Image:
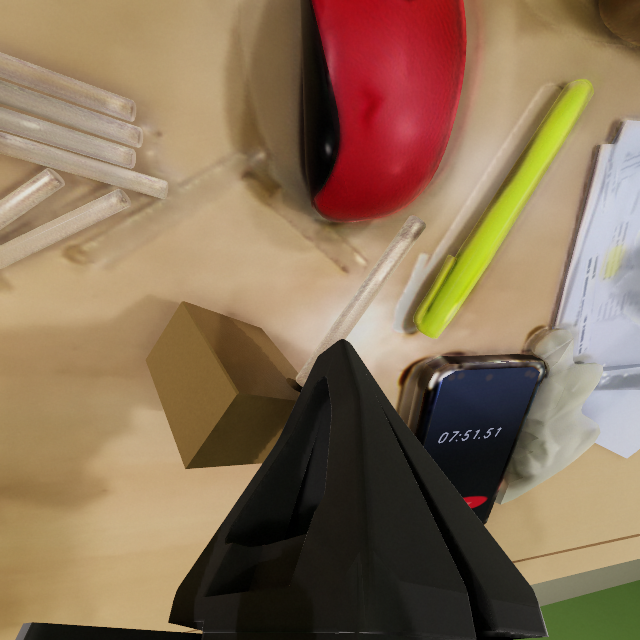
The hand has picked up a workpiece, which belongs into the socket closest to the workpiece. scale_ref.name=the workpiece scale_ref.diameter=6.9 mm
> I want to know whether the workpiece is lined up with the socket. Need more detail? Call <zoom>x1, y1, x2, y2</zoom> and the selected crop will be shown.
<zoom>250, 320, 350, 420</zoom>
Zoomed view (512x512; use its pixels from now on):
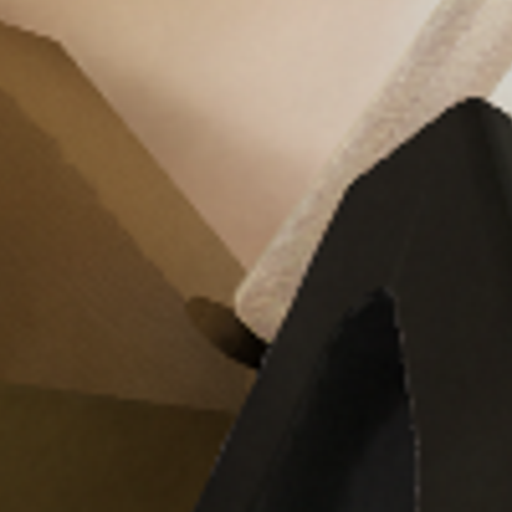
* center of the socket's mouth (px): x=233, y=334
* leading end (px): x=267, y=326
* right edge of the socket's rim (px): x=280, y=369
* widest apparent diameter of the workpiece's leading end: 92 px
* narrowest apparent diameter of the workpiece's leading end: 30 px
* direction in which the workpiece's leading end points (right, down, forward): [-0.57, 0.81, 0.14]
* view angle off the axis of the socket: 69°
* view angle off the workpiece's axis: 71°
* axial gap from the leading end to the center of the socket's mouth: 2.8 mm
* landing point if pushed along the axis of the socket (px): x=245, y=355
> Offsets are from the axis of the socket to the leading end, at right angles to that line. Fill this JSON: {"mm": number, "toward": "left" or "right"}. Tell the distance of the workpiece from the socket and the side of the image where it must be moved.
{"mm": 1.7, "toward": "left"}
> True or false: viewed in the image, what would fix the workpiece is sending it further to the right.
False
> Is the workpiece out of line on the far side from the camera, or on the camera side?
On the camera side, 2.0 mm.
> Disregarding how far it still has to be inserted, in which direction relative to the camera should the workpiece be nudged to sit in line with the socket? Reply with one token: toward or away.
away
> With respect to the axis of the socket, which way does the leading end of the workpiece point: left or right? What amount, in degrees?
1° right
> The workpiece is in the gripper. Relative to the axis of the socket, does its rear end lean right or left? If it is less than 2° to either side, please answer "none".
none
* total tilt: 1°
